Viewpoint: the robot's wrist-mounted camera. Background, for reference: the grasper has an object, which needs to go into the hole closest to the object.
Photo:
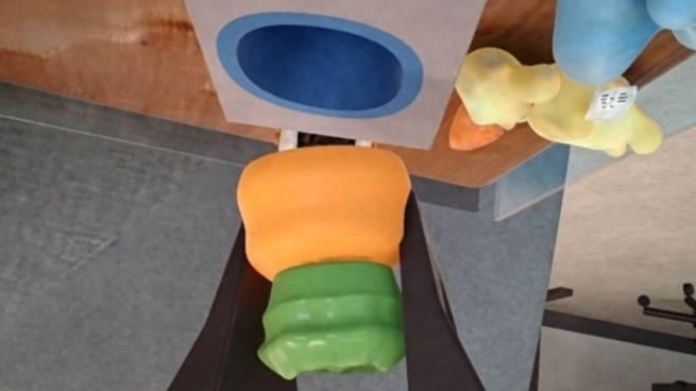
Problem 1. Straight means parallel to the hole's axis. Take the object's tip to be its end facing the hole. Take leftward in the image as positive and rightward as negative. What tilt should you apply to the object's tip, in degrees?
-12°

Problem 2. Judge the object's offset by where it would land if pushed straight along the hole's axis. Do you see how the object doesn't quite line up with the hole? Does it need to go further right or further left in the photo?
It needs to go further left.

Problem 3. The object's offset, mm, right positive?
4.6 mm
